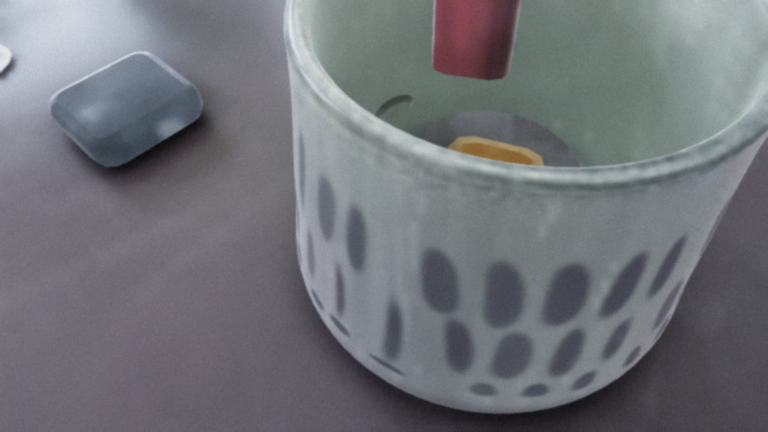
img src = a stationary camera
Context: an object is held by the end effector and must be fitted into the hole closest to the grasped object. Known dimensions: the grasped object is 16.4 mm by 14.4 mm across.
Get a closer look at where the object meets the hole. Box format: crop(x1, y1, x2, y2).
crop(340, 0, 610, 270)
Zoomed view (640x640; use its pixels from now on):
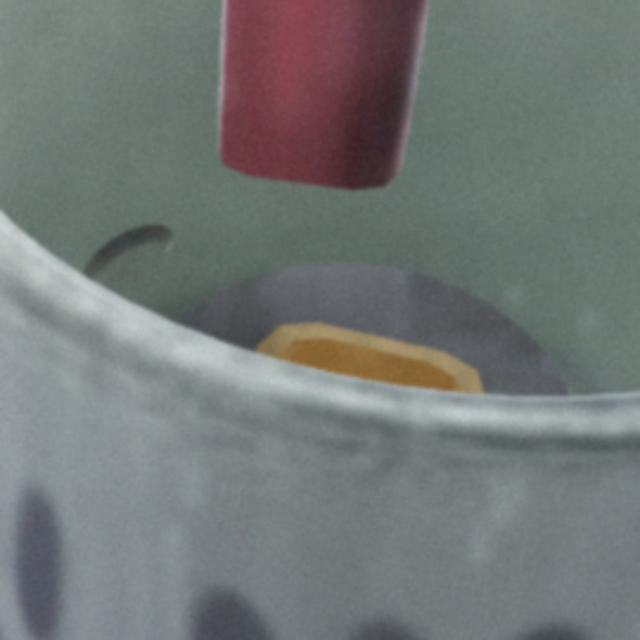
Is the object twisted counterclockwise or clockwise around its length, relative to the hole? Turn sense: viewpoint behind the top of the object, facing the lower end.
Counterclockwise
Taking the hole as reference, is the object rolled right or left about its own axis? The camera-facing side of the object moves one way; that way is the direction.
Right
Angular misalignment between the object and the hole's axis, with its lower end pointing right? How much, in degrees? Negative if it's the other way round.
+1
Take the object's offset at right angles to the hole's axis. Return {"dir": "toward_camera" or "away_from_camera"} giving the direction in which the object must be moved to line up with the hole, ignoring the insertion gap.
{"dir": "toward_camera"}
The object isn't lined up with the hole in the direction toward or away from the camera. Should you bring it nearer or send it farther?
Nearer
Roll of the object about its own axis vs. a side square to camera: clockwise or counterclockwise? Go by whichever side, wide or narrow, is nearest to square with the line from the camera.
Clockwise
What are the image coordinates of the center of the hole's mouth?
[357, 408]
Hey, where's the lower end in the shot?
[314, 134]
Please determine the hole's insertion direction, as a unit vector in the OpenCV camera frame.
[0.01, 0.62, 0.79]
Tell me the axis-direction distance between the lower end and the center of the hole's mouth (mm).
24.6 mm
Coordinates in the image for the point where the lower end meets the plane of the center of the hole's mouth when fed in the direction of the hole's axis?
[290, 329]
